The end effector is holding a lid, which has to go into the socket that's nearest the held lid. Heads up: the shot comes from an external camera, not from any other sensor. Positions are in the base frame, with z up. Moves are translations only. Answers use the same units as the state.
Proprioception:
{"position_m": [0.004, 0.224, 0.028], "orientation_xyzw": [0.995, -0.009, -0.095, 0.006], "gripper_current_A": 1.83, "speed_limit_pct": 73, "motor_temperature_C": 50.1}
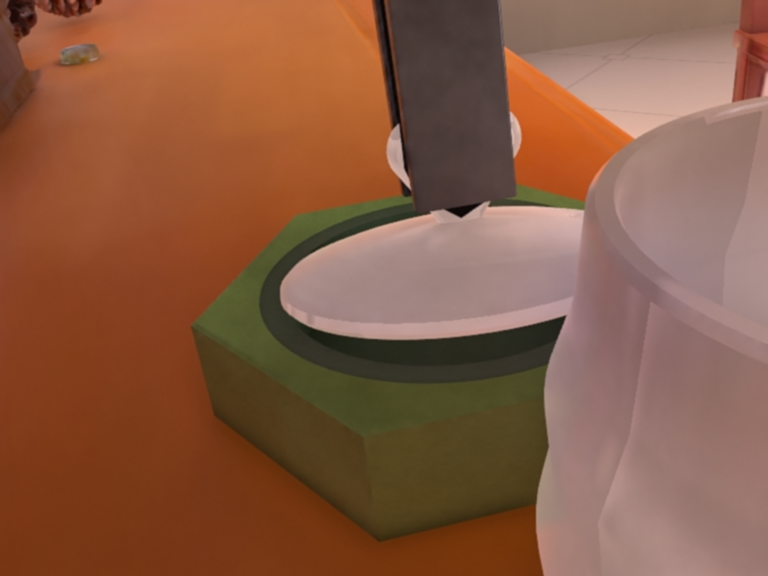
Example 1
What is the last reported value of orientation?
[0.995, -0.009, -0.095, 0.006]
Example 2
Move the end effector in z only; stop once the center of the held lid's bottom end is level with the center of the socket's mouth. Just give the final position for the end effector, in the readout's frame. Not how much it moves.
[0.004, 0.224, 0.019]
